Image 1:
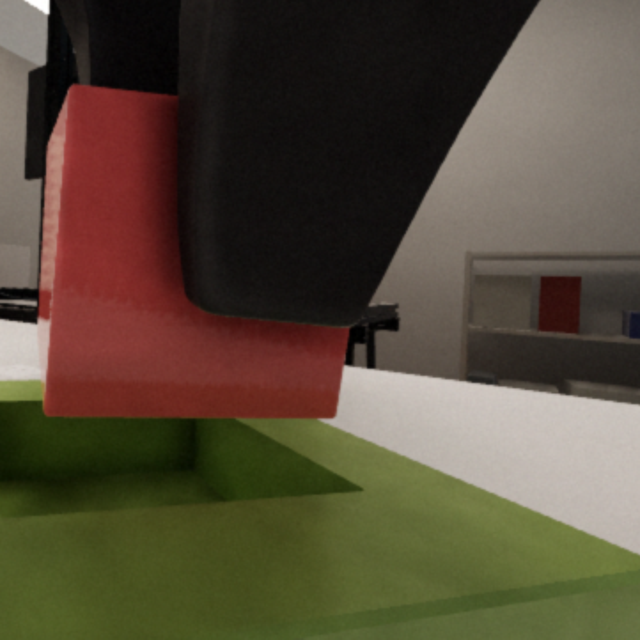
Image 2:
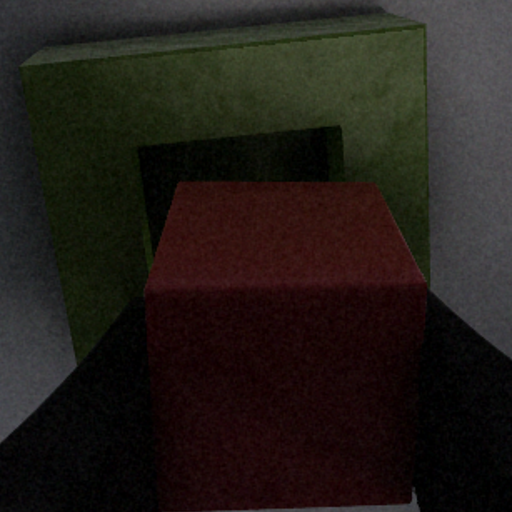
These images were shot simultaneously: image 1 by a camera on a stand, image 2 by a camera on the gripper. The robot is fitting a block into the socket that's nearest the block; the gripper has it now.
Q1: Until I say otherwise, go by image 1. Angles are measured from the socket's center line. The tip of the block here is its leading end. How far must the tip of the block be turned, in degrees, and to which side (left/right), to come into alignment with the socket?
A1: 3 degrees, right
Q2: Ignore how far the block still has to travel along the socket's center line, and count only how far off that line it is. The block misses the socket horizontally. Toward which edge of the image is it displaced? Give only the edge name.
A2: right
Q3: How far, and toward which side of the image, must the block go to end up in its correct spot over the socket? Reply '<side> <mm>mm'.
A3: left 2.9mm
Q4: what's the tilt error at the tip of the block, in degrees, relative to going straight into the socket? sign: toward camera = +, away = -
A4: -7°
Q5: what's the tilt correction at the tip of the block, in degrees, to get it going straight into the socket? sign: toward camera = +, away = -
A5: +7°
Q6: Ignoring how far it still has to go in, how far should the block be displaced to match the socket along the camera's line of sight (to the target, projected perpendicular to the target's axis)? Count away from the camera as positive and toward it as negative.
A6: -6.2 mm
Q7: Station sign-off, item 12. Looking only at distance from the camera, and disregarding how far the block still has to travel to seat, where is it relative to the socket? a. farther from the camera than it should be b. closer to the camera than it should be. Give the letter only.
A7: a
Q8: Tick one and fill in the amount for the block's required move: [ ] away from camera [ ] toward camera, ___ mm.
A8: Toward camera, 6.2 mm
